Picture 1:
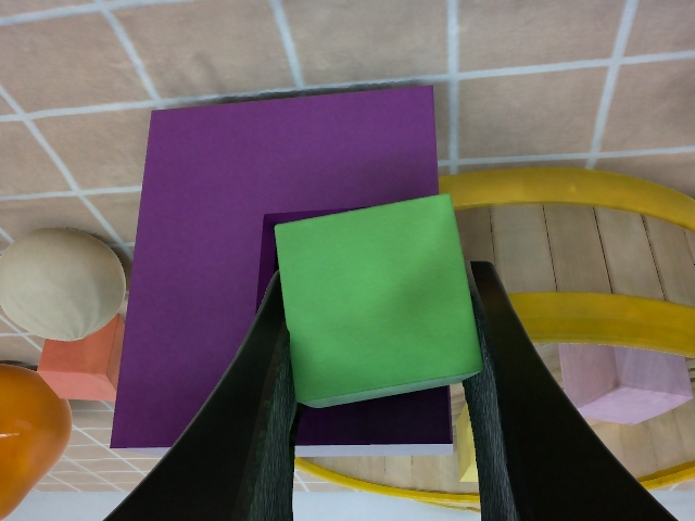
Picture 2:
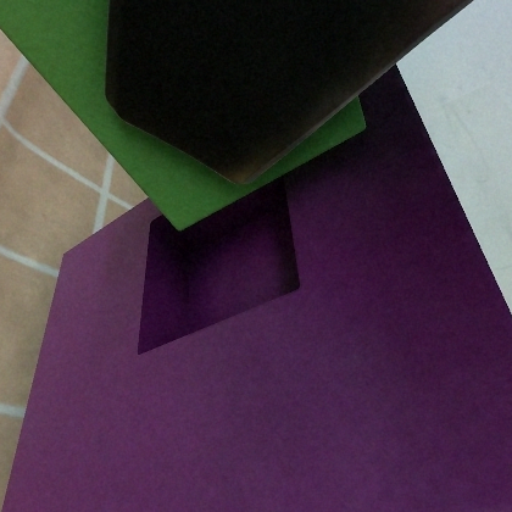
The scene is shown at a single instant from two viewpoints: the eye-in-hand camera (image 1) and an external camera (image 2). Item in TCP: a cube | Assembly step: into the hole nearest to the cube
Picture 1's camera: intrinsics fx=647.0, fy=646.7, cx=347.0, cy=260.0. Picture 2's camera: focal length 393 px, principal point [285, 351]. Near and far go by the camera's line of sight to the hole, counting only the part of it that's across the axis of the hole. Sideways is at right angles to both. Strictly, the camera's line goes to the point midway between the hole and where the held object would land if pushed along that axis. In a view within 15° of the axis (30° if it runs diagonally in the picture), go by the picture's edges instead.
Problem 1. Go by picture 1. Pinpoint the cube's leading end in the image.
[380, 322]
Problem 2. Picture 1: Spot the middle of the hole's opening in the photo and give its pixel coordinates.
[327, 273]
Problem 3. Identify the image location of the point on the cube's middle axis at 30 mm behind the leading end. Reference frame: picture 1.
[377, 297]
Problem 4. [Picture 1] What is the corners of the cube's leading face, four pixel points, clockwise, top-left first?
[295, 267], [439, 241], [469, 381], [317, 408]
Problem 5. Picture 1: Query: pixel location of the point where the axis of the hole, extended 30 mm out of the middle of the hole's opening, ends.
[302, 226]
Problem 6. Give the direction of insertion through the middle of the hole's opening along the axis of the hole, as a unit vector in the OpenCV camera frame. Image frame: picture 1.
[0.15, 0.35, 0.93]
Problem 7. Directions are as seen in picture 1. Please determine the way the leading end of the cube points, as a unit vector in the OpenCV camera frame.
[0.06, 0.25, 0.97]
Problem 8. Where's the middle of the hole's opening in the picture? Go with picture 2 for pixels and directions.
[209, 247]
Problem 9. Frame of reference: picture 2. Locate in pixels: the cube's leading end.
[251, 137]
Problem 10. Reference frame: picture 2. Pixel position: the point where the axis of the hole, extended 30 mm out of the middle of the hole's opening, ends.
[63, 118]
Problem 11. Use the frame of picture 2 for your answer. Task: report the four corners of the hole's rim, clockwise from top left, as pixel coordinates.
[150, 222], [278, 140], [300, 287], [136, 360]
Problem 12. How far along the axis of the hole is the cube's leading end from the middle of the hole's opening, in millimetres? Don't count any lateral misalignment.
6.3 mm
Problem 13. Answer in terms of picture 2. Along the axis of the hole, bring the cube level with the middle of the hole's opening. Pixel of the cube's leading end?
[270, 163]
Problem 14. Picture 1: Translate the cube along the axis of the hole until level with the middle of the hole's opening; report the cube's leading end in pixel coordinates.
[382, 329]
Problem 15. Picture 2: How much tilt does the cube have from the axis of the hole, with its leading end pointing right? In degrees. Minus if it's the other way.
-8
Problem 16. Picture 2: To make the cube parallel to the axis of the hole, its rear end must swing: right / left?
Left
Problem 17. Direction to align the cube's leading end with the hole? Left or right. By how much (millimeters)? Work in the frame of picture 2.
Left, 19.6 mm
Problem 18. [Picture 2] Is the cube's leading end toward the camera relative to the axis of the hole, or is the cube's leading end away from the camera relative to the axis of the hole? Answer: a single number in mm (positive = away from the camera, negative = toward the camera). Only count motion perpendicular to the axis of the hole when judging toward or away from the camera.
6.0
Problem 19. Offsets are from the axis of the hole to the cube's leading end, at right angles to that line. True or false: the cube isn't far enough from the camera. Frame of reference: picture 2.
False
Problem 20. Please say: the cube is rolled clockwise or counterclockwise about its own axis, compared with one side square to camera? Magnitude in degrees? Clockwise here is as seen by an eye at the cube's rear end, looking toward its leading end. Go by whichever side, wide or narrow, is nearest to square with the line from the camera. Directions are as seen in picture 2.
Clockwise, 5°
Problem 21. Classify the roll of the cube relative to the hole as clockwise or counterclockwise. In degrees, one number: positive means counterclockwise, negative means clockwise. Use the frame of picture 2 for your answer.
9
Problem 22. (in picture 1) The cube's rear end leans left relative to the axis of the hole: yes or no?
No
